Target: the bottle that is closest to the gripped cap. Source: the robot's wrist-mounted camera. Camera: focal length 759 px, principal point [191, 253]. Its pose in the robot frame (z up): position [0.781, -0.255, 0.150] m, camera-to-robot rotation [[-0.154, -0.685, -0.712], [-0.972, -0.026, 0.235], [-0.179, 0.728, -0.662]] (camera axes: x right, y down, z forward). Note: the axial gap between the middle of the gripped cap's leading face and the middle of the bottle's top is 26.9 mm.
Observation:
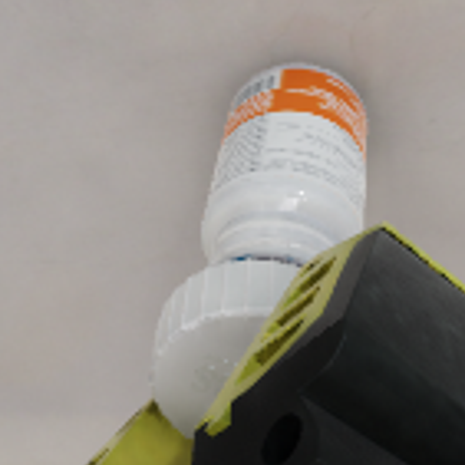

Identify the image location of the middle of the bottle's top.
[271, 303]
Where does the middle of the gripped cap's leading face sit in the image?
[257, 338]
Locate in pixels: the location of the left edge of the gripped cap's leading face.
[157, 327]
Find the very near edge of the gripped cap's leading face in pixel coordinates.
[266, 258]
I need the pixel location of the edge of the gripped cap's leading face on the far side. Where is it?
[249, 406]
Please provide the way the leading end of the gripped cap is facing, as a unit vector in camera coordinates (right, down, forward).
[0.10, -0.59, 0.80]
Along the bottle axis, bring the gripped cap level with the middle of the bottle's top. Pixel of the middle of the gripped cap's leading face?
[271, 245]
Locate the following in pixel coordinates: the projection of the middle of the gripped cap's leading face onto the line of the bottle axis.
[258, 394]
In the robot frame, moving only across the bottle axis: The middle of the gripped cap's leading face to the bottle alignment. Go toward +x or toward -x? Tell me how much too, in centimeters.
-x, 2.13 cm
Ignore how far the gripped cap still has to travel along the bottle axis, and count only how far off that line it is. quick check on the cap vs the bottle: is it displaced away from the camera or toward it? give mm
toward the camera, 21.2 mm
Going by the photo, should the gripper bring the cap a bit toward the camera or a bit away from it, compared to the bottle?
A bit away from the camera, 21.2 mm.
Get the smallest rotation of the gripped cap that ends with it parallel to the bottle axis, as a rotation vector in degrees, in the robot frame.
[-6, -10, 0]
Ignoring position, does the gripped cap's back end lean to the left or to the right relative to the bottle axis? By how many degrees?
Right, 4°
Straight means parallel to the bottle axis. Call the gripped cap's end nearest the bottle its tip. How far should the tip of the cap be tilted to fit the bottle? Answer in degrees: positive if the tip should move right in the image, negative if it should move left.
+4°
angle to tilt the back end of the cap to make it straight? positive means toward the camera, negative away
-11°
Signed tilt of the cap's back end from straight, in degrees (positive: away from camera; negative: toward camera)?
-11°
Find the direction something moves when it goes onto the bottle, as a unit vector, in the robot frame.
[0.00, 0.00, -1.00]
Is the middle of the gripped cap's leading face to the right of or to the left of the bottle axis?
Left
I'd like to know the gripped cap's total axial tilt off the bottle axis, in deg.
12°
